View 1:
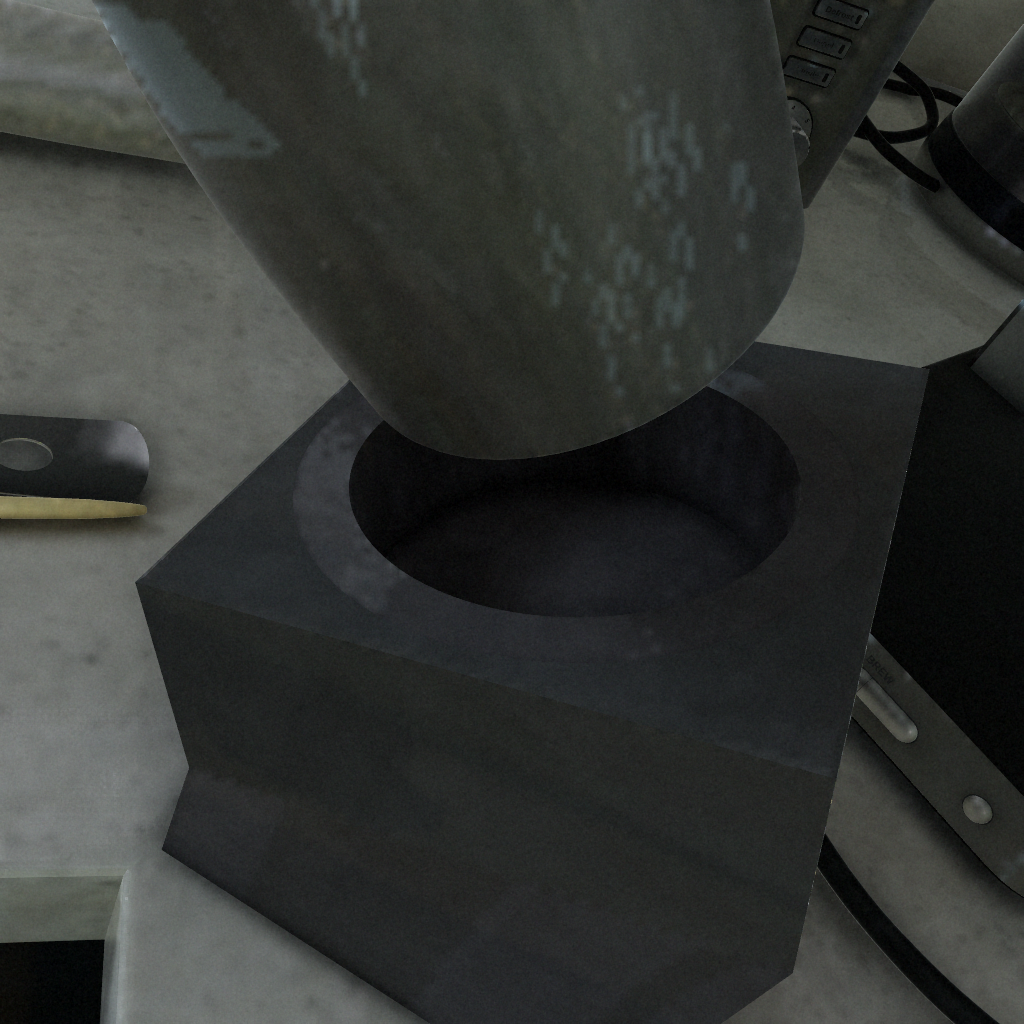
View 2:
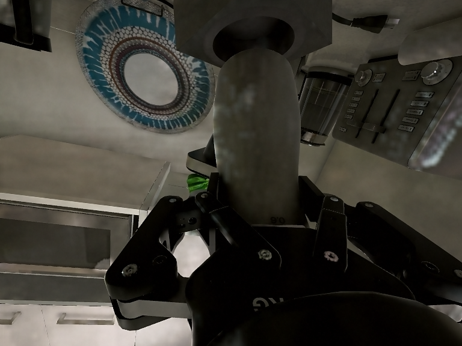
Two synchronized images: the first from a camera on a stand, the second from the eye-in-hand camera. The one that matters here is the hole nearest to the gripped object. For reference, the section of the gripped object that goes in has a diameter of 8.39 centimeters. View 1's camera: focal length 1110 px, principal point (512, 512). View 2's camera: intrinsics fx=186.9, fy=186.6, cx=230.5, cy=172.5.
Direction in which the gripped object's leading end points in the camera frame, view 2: [0.02, -0.94, 0.33]
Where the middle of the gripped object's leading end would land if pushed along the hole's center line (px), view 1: (572, 466)
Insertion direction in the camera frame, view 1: [0.02, 0.81, 0.59]
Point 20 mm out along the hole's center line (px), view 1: (573, 377)
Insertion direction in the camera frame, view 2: [-0.04, -1.00, -0.08]
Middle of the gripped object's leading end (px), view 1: (574, 292)
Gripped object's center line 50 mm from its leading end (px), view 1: (455, 30)
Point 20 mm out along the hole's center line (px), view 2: (253, 65)
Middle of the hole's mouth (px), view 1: (572, 468)
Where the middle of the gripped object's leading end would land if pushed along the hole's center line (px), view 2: (253, 46)
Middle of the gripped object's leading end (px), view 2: (254, 81)
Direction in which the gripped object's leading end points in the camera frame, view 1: [0.38, 0.61, 0.70]

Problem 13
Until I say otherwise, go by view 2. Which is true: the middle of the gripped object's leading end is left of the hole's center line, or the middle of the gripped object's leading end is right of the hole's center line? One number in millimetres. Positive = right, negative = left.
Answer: +0.6

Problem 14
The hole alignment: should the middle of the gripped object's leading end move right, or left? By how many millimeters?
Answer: Left, 0.6 mm

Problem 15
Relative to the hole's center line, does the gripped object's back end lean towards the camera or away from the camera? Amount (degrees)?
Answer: Towards, 24.3°

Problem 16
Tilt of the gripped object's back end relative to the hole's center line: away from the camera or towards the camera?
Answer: Towards
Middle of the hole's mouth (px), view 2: (252, 46)
